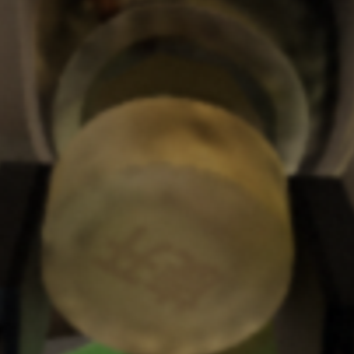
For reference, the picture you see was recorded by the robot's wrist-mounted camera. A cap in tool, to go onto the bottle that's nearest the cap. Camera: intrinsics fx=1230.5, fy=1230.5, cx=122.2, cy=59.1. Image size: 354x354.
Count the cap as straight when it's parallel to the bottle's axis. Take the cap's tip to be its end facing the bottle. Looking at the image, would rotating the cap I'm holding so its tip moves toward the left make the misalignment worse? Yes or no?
Yes
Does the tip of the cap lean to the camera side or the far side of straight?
It leans to the camera side, by 6°.
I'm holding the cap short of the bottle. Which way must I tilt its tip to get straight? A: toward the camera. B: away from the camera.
B
